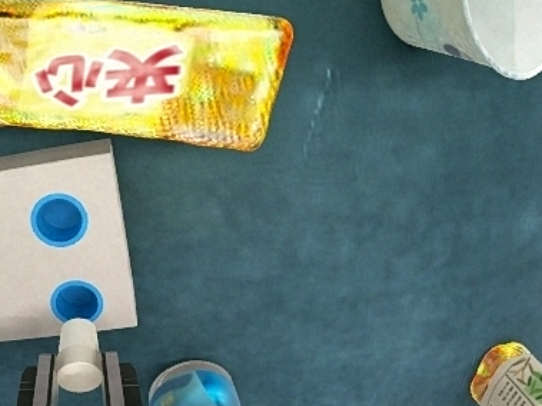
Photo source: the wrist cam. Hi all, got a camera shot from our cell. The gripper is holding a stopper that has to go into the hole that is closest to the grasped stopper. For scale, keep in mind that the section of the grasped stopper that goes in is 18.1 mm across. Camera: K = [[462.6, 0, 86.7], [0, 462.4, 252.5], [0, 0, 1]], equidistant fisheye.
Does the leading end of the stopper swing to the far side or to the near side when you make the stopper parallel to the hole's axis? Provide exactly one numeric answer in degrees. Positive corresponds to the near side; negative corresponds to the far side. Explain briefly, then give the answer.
Leading end at (78, 329)
30 mm back along its center line: (79, 378)
If it were straight, that would be at (74, 370)
The difference has a component of 9.1 px to the far side
At about 1.77 px/mm, that's 9.1 / 1.77 = 5.1 mm
Its back end leans asin(5.1 / 30) = 10° that way, so its leading end points to the near side
Final answer: -10
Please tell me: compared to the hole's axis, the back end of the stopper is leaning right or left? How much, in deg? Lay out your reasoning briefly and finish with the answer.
Leading end at (78, 329)
30 mm back along its center line: (79, 378)
If it were straight, that would be at (74, 370)
The difference has a component of 6.1 px right
At about 2.35 px/mm, that's 6.1 / 2.35 = 2.6 mm
Its back end leans asin(2.6 / 30) = 5° that way, so its leading end points left
Final answer: Right, 5 deg
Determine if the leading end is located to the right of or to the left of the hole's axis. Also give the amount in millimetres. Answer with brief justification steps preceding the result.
Leading end at (78, 329), hole at (76, 303)
Gap along the axis ≈ 26.3 mm
Pushed straight in, it lands at (81, 301)
Its miss has a component of 4.3 px right
Scale that way ≈ 1.9 px/mm
Offset = 4.3 / 1.9 = 2.3 mm
Final answer: Right, 2.3 mm
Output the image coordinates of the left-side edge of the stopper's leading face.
(61, 328)
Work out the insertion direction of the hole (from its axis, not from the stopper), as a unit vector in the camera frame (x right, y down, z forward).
[0.04, -0.43, 0.90]
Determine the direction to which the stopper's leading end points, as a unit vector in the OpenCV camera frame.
[-0.03, -0.58, 0.81]
